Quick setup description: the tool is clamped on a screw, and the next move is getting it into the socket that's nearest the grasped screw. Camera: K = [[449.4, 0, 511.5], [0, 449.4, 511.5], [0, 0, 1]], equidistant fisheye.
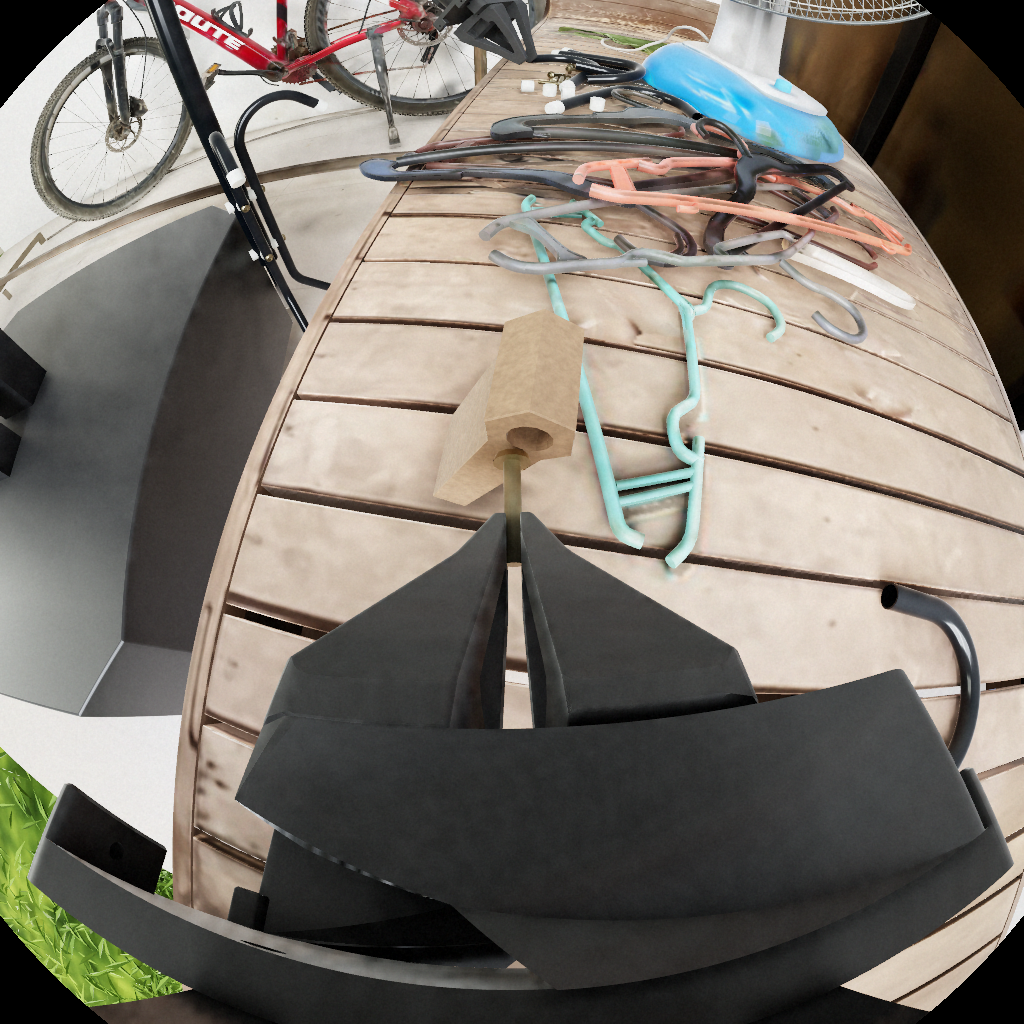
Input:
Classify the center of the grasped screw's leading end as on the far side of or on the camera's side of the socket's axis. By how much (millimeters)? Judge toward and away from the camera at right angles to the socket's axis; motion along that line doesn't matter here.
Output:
8.1 mm to the far side
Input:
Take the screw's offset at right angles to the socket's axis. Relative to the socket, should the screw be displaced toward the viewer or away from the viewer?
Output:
Toward the viewer
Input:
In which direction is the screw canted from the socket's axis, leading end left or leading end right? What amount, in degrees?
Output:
9° left
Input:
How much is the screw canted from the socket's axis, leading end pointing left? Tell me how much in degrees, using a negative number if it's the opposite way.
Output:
9
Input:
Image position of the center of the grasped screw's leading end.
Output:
[511, 453]
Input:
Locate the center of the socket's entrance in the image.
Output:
[529, 439]
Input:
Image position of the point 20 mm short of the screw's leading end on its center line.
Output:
[513, 522]
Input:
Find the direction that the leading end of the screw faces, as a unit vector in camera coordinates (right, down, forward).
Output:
[-0.02, -0.93, 0.36]
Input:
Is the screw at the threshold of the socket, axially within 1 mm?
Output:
yes
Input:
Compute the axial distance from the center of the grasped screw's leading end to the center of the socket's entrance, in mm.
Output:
0.7
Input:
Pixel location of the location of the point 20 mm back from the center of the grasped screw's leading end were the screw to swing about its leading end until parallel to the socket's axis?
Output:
[500, 522]
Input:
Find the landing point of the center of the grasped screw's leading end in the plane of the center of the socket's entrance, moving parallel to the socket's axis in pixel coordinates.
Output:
[512, 451]
